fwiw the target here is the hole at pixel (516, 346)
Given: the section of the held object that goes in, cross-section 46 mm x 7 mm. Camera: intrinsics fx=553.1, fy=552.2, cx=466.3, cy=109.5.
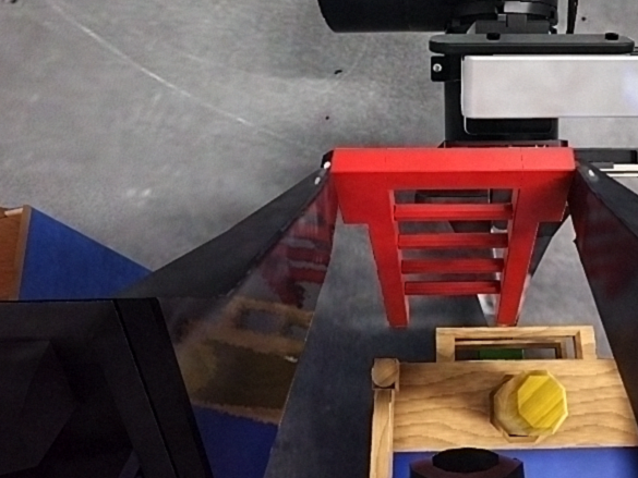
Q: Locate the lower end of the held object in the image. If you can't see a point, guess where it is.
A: (452, 320)
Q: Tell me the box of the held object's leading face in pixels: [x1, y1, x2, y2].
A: [393, 313, 510, 328]
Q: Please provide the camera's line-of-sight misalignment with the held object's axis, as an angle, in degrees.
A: 21°
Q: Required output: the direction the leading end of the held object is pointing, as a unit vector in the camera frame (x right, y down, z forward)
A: [-0.02, 0.67, 0.74]
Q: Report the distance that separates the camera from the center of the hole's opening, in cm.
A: 23.3 cm
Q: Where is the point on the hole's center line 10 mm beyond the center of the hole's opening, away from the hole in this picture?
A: (519, 342)
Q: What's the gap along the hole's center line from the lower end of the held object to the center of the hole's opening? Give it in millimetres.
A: Unclear when looking along the axis: probably 0 to 16 mm. A look from the side would settle it.
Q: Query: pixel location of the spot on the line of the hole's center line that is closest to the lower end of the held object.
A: (519, 342)
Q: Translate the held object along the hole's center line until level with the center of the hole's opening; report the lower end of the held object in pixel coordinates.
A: (451, 325)
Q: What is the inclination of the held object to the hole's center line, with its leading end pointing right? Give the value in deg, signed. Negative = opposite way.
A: 0
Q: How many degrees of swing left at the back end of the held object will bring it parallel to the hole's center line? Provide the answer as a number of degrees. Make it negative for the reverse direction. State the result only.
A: 0
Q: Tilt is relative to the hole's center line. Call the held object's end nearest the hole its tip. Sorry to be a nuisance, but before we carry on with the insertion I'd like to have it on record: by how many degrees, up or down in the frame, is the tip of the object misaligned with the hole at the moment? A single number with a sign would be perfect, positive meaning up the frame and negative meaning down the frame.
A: -12°
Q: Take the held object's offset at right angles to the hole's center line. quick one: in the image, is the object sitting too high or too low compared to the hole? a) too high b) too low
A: a
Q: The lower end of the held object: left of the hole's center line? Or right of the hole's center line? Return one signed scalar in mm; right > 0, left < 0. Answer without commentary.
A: -24.8
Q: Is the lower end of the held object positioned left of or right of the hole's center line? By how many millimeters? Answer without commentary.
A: Left, 24.8 mm
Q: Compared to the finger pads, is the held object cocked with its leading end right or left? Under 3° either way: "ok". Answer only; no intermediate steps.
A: ok
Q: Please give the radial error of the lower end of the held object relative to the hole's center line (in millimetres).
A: 25.9 mm
